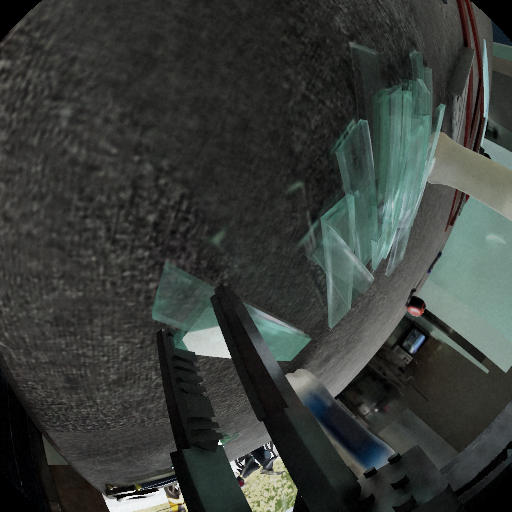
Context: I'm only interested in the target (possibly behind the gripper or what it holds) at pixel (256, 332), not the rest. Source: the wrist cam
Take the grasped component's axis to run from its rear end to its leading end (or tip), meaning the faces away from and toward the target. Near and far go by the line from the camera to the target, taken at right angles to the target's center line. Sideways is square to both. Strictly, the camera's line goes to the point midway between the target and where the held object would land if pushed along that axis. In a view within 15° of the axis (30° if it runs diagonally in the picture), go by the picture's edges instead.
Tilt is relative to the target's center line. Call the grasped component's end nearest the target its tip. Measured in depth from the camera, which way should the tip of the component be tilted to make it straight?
Away from the camera
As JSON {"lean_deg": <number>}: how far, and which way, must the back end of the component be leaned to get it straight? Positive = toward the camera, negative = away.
{"lean_deg": 4}
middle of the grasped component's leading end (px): (263, 340)
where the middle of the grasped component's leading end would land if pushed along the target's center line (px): (256, 332)
